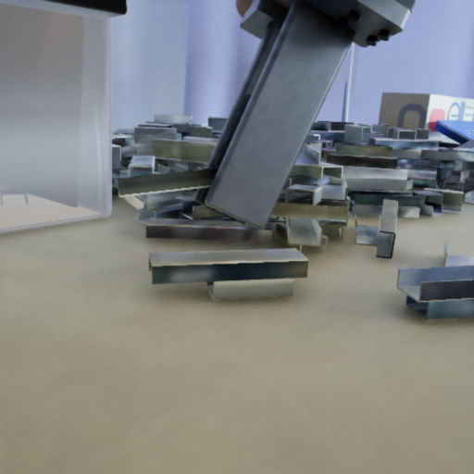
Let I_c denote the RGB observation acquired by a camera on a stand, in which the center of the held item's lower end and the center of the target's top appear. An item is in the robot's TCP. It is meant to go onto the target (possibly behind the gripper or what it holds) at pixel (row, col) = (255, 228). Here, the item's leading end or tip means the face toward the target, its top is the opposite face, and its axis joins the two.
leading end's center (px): x=191, y=188
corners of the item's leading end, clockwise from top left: x=118, y=195, x=254, y=180, x=264, y=181, x=120, y=197
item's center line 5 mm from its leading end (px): x=189, y=174
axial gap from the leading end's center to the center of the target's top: 16 mm
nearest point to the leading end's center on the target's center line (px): x=230, y=204
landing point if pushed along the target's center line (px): x=190, y=232
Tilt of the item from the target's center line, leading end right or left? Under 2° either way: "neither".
right
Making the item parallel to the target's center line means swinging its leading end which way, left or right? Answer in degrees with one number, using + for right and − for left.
-8
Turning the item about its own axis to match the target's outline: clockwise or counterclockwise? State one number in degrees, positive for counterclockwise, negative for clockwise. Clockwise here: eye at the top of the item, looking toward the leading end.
-1
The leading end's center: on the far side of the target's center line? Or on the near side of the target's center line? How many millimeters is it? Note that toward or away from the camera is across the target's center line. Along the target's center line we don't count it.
far side, 28 mm
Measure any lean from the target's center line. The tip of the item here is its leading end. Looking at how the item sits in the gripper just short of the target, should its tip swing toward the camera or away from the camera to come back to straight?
Its tip should swing 6° away from the camera.
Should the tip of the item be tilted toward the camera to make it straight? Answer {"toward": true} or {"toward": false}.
{"toward": false}
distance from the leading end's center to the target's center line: 31 mm
